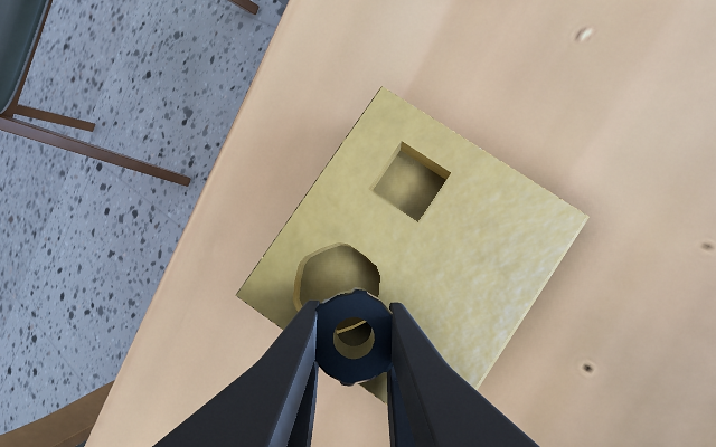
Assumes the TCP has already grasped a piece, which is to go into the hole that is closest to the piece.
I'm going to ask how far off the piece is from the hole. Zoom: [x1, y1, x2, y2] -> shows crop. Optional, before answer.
[180, 107, 520, 447]
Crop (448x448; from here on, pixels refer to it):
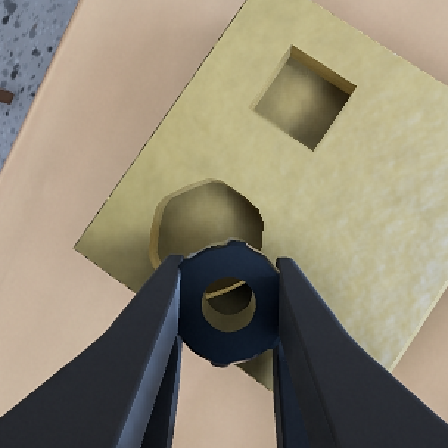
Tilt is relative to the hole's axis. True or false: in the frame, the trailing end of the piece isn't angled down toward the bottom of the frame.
False
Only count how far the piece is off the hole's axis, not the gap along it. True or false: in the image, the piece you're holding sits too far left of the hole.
False
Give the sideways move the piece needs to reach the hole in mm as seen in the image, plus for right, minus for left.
-5 mm
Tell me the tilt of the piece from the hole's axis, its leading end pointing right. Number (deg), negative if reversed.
-4
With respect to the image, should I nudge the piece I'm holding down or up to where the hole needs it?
up
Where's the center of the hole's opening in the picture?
(205, 238)
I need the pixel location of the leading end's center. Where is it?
(228, 291)
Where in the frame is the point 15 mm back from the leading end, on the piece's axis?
(228, 303)
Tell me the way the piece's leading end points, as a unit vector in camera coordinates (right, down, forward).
[-0.01, 0.08, 1.00]
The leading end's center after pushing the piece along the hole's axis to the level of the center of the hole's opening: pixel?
(229, 289)
